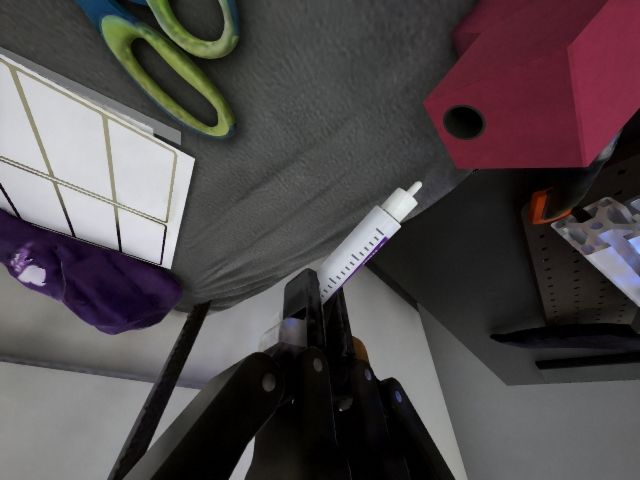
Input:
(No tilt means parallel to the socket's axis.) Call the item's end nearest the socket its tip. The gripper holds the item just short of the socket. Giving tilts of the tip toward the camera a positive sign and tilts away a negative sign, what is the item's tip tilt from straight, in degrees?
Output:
+12°

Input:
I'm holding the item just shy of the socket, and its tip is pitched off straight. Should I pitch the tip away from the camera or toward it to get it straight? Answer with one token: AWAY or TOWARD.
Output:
AWAY

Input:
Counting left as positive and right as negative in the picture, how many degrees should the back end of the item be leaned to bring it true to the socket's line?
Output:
-3°

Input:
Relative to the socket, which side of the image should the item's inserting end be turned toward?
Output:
Left

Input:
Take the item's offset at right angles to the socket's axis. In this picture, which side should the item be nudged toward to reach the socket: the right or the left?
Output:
It should be nudged toward the left.

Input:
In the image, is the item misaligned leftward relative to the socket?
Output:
No

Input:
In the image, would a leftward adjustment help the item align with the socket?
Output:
Yes
